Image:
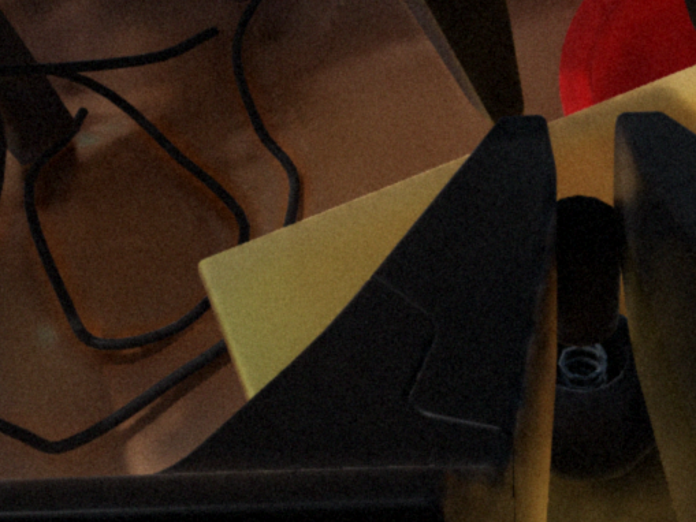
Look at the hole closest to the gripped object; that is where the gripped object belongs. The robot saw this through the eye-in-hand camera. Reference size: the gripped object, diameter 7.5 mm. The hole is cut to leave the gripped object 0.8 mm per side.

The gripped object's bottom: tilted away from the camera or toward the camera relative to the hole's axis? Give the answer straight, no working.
Toward
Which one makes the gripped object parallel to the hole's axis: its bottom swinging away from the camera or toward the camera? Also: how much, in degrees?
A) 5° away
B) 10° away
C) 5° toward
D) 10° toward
B
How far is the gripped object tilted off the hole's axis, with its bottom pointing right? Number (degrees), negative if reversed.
-4
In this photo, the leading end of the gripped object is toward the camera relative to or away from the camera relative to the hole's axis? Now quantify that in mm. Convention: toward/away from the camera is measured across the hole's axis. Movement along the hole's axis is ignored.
Toward, 0.4 mm
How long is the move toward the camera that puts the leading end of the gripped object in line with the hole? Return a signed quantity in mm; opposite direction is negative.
-0.4
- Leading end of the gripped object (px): [578, 321]
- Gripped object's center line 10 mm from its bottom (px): [580, 240]
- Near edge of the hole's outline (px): [584, 389]
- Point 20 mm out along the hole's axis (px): [574, 216]
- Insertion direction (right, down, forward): [0.10, 0.74, 0.67]
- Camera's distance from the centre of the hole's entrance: 12.5 cm
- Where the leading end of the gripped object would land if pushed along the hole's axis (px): [580, 353]
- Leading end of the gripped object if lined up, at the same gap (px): [580, 317]
